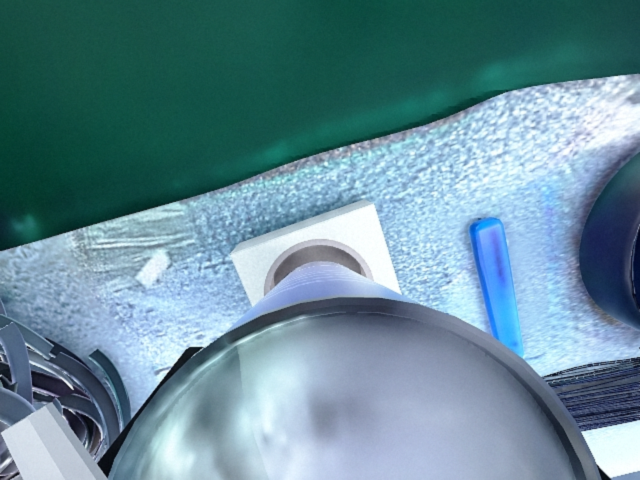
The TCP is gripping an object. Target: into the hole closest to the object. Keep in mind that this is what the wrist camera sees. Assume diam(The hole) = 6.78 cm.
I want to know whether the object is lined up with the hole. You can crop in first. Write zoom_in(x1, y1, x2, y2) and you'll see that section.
zoom_in(180, 150, 510, 480)
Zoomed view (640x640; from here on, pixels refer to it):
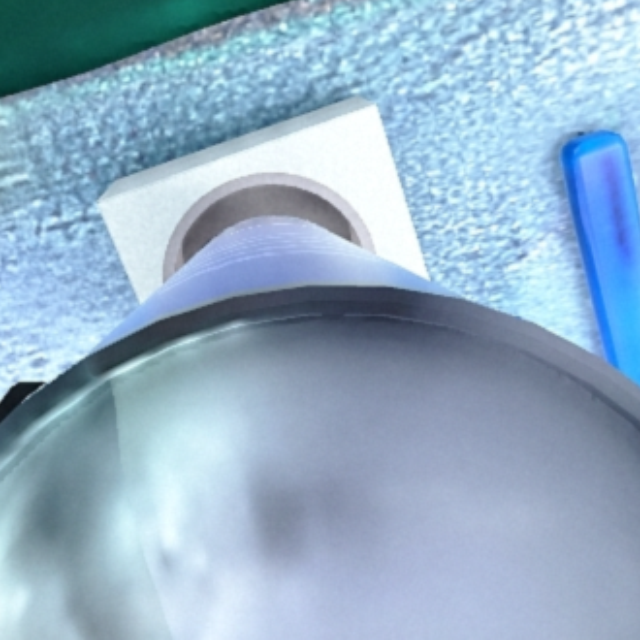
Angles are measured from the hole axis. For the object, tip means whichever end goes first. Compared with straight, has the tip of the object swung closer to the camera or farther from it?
farther
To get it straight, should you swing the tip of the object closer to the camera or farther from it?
closer
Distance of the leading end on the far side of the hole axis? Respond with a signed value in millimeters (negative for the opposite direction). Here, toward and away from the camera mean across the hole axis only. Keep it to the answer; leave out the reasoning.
8.3
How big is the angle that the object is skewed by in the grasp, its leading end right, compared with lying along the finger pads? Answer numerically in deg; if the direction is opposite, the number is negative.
1
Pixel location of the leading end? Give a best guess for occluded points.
x=275, y=315
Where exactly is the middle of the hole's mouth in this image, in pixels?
x=271, y=277
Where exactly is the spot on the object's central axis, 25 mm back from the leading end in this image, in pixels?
x=277, y=332
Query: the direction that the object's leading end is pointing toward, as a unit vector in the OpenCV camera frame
[-0.02, 0.04, 1.00]
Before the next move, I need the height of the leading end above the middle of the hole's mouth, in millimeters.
12.8 mm
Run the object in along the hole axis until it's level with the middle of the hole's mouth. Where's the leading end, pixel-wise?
x=273, y=299
